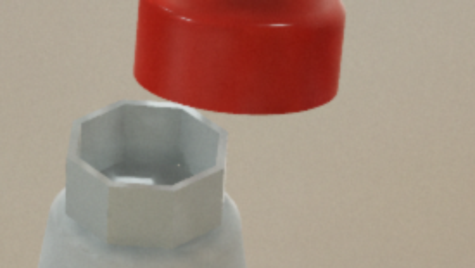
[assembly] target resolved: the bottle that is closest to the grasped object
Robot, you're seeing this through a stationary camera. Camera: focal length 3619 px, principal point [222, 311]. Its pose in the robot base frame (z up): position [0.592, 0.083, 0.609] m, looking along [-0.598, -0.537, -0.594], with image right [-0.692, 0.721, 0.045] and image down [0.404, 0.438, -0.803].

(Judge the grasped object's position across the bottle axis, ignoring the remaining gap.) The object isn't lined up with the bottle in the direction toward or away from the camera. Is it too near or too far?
Too near
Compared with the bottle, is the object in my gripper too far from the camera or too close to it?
It's too close to the camera.
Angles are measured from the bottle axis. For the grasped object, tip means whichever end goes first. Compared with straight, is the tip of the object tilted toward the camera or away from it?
The tip is tilted 14° toward the camera.
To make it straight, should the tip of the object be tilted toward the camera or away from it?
The tip should be tilted 14° away from the camera.
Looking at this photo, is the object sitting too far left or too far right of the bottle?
It's sitting too far right.
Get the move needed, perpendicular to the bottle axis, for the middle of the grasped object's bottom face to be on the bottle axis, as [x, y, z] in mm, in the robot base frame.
[6.7, -12.5, 0.0]
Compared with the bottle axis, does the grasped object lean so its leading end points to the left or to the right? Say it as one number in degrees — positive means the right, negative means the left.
-2
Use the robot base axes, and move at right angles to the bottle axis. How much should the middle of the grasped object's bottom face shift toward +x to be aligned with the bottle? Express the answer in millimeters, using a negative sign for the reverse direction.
6.7
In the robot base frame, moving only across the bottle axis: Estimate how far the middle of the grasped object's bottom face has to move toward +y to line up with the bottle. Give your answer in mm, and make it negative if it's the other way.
-12.5
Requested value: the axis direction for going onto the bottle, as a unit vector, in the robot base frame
[0.00, 0.00, -1.00]
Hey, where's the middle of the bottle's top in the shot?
[147, 144]
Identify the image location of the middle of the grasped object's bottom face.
[235, 79]
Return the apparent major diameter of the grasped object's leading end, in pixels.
205 px
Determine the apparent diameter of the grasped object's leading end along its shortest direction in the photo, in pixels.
67 px
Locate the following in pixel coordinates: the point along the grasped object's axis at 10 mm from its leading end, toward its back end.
[241, 20]
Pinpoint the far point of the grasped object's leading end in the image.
[235, 46]
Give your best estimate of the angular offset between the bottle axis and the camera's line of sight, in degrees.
56°
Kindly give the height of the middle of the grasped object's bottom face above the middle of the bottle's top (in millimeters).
15.6 mm
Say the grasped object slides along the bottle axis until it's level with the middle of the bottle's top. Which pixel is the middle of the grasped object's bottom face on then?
[231, 160]
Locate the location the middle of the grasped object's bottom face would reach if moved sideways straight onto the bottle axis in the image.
[151, 63]
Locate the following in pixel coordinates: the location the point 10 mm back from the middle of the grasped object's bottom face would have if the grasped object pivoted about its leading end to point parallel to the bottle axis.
[238, 26]
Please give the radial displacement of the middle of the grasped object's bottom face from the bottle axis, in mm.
14.1 mm
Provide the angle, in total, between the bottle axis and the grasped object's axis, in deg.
14°
